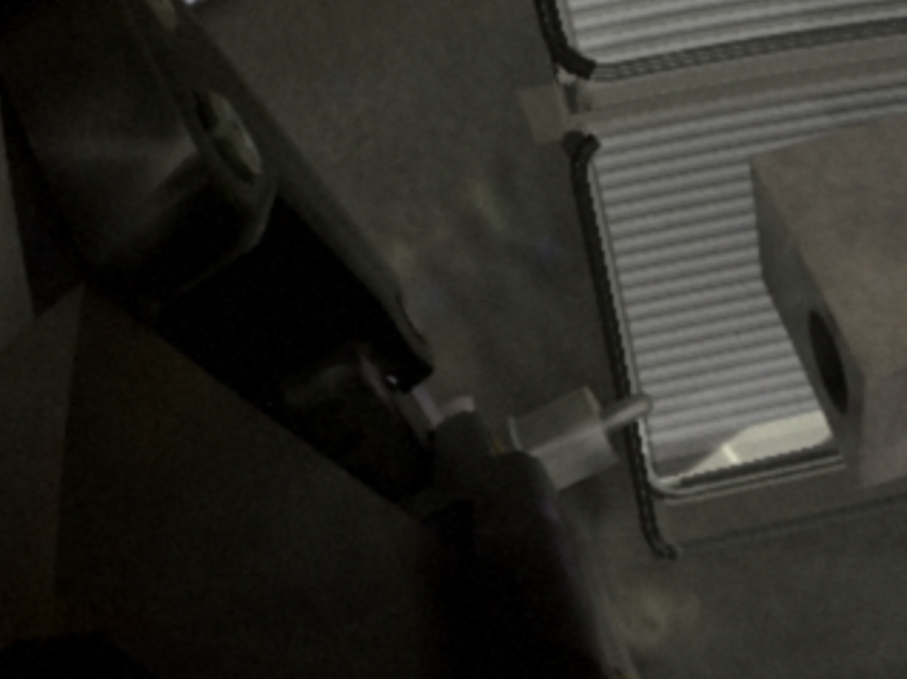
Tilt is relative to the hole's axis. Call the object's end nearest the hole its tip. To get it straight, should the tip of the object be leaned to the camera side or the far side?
Lean it 4° to the far side.
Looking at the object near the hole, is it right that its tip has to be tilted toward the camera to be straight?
No
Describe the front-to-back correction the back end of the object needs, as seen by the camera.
Leaning toward the camera
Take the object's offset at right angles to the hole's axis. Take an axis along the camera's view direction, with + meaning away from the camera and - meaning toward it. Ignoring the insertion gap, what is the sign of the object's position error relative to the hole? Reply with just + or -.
-
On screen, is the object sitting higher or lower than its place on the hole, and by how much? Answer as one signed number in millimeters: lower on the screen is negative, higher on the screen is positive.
+2 mm
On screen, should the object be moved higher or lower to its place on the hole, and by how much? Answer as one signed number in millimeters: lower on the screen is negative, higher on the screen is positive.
-2 mm
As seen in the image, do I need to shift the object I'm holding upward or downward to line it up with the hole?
downward
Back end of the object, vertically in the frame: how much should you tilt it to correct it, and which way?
9°, up
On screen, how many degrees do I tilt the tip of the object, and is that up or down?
9°, down
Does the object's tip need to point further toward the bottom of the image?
Yes
